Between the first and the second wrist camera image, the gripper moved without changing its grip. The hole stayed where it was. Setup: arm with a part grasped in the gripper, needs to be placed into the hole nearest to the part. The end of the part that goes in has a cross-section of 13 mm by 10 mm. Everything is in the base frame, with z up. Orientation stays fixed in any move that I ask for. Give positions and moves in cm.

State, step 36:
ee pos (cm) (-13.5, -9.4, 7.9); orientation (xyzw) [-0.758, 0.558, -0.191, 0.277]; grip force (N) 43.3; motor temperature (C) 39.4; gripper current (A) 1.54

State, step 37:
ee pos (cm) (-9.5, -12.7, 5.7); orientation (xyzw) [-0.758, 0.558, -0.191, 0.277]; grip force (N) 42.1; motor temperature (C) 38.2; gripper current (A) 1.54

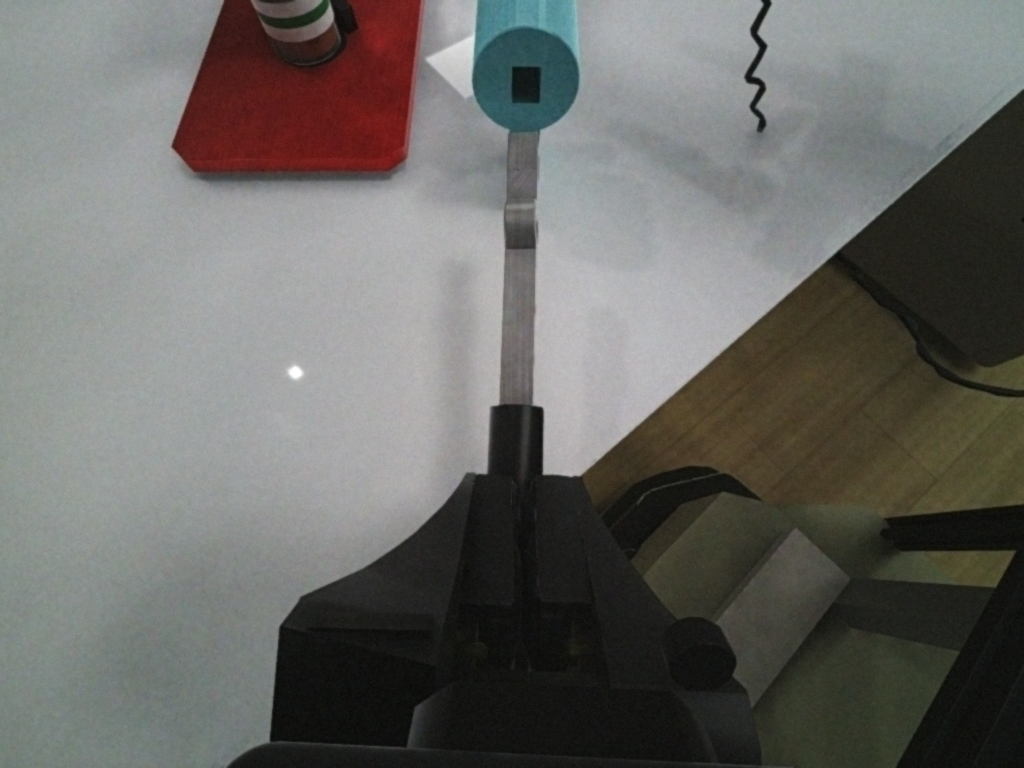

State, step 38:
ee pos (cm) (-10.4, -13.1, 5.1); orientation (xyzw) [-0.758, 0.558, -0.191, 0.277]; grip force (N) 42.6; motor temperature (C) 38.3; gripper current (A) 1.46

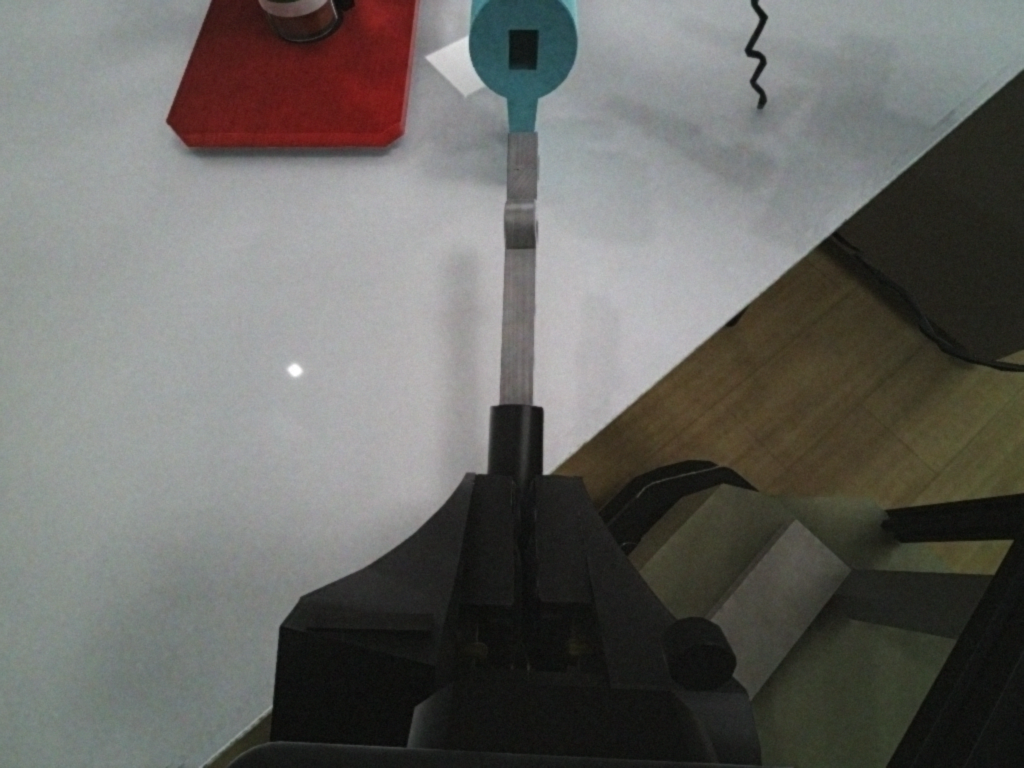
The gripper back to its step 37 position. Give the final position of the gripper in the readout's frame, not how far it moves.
(-9.5, -12.7, 5.7)

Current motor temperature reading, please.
38.3 C
